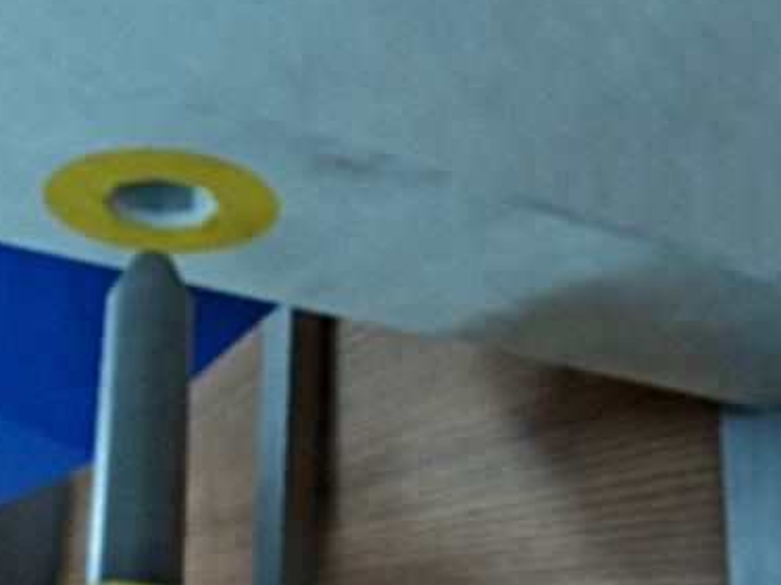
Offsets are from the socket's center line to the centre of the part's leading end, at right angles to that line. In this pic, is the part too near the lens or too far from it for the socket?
Too near

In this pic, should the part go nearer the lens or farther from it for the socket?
Farther

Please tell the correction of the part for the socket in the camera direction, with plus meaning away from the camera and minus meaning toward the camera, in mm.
+9.3 mm

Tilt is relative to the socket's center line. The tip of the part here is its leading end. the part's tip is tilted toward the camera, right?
no
